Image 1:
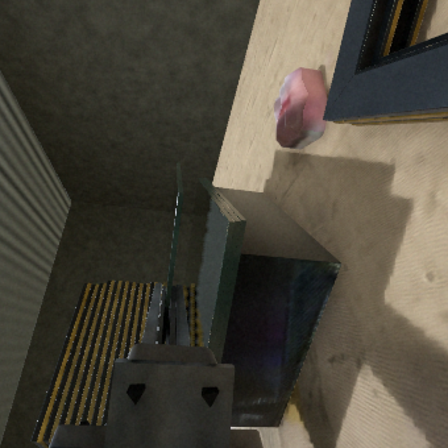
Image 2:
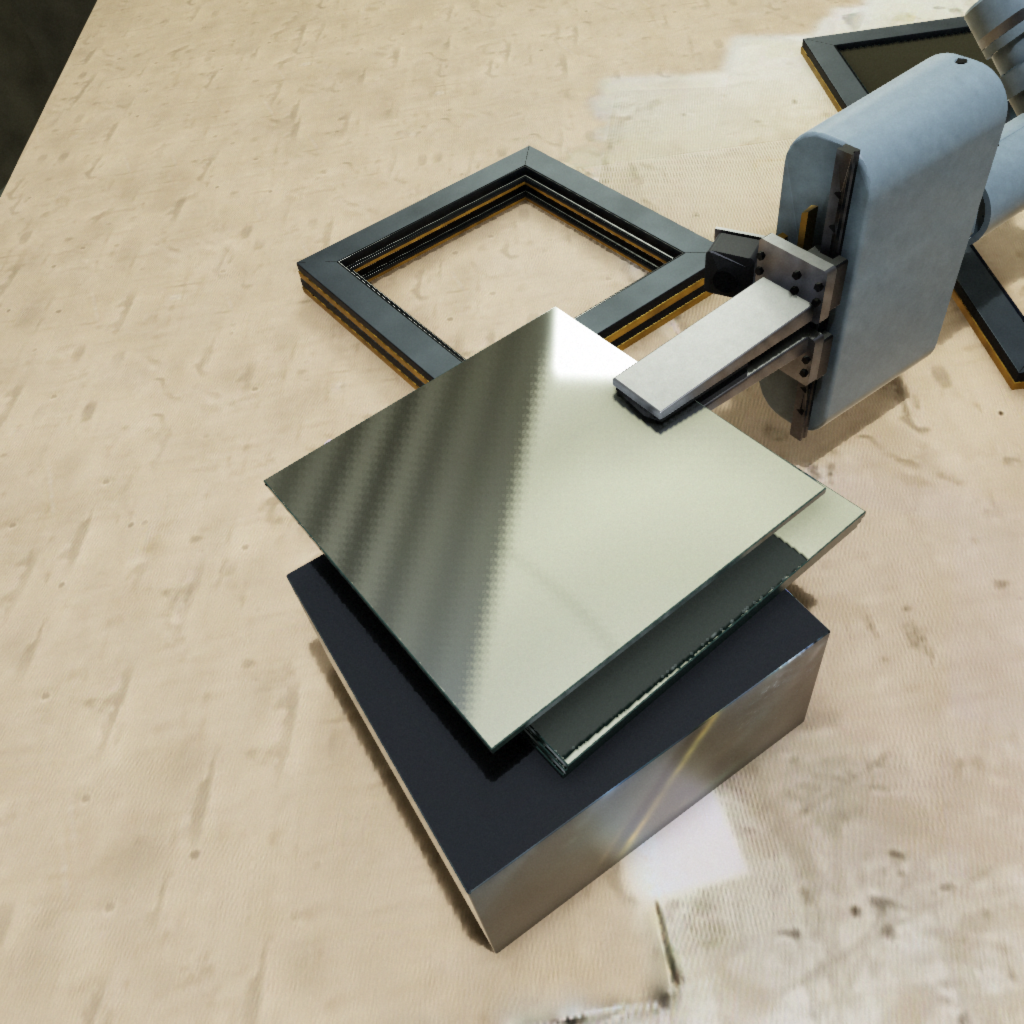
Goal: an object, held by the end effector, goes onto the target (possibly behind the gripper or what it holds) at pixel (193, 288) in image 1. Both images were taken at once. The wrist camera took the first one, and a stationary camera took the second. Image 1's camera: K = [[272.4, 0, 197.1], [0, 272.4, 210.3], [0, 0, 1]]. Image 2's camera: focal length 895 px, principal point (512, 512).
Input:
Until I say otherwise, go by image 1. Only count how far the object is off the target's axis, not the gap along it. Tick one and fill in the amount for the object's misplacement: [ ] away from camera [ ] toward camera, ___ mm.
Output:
Away from camera, 11.7 mm

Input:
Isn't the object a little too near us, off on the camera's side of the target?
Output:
No

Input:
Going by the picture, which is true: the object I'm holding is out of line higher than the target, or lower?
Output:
higher
